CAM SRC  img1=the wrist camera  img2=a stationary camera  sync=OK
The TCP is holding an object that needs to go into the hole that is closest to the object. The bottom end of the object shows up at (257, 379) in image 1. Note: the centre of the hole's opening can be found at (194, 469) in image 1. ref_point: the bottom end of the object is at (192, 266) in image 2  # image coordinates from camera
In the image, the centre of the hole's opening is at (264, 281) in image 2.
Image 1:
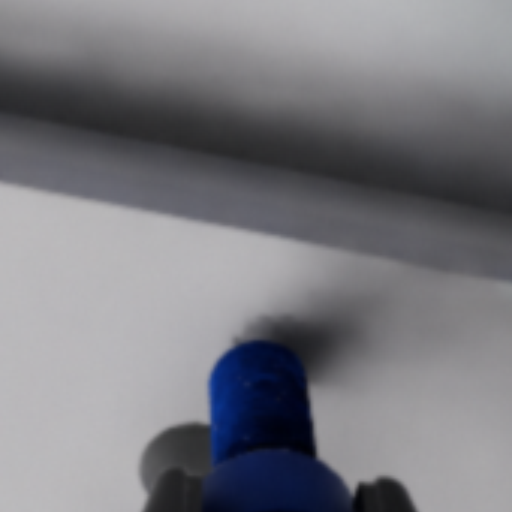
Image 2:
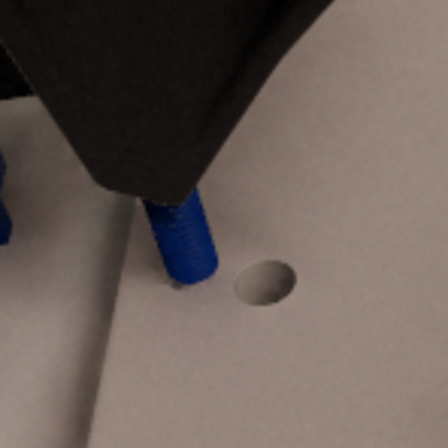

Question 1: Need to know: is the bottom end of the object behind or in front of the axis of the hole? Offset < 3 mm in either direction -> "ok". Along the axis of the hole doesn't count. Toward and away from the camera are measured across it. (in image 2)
behind
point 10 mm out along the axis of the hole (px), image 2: (251, 232)
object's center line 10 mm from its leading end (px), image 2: (177, 217)
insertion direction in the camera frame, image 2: [0.28, 0.69, 0.67]
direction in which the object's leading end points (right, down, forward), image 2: [0.27, 0.69, 0.67]
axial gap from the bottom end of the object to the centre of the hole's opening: 2 mm
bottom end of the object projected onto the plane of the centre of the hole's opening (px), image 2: (195, 274)
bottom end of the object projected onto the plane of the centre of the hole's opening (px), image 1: (256, 369)
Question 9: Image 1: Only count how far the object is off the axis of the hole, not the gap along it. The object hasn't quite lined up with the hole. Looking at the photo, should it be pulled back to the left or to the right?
It should be pulled back to the left.
